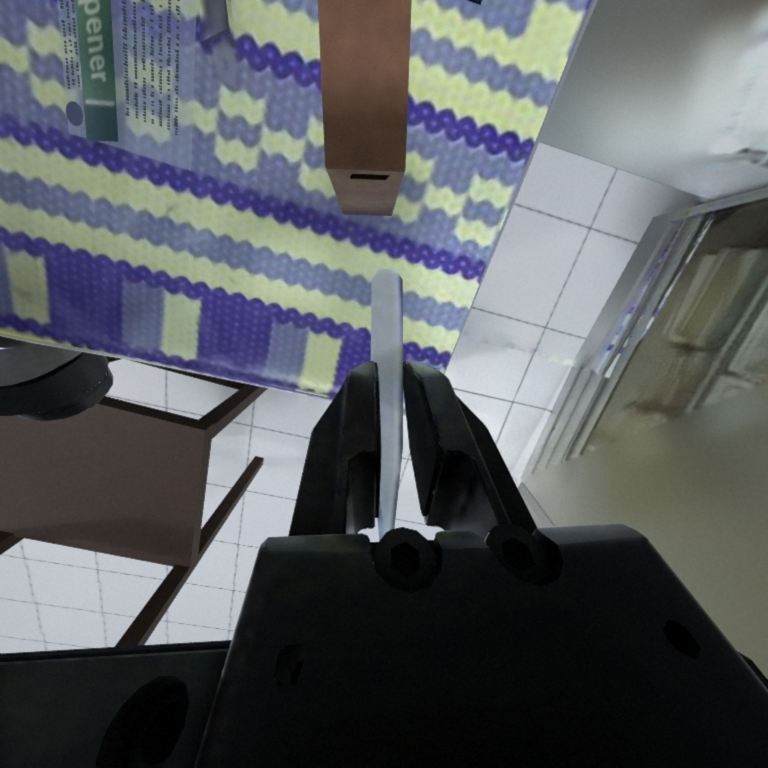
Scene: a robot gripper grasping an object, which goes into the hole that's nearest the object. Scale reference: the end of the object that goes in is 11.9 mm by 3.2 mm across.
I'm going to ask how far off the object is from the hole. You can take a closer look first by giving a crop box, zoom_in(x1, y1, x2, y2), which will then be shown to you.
zoom_in(220, 90, 550, 420)
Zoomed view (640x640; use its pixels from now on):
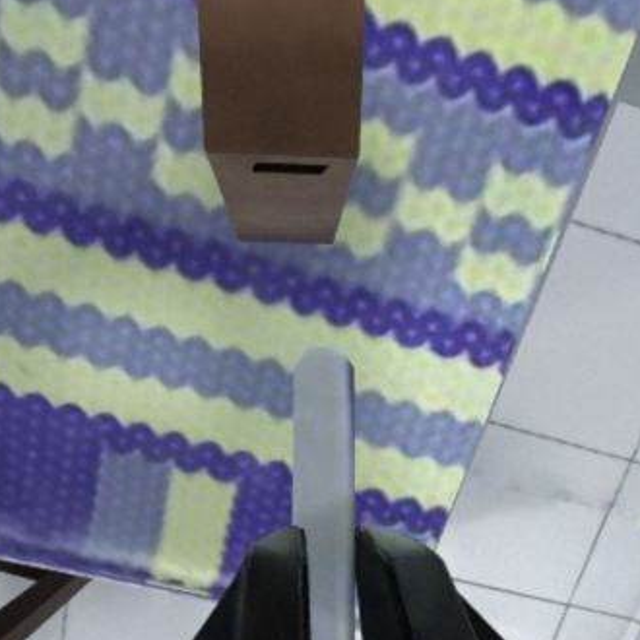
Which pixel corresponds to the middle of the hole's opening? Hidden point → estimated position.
(289,168)
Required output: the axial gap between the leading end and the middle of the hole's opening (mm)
29.1 mm
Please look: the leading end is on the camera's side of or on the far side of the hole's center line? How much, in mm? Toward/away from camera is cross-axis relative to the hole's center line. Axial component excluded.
Camera's side, 6.9 mm
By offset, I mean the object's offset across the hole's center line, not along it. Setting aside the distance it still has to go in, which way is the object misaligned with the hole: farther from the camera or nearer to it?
Nearer
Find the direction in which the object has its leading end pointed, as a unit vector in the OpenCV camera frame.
[0.00, -0.99, -0.17]
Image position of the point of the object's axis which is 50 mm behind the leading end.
(322,616)
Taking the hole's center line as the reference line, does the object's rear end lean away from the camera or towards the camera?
Towards
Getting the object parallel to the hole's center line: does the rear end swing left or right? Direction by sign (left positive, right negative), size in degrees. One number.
1
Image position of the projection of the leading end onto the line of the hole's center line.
(289,349)
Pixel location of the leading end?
(324,347)
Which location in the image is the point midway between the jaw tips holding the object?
(328,535)
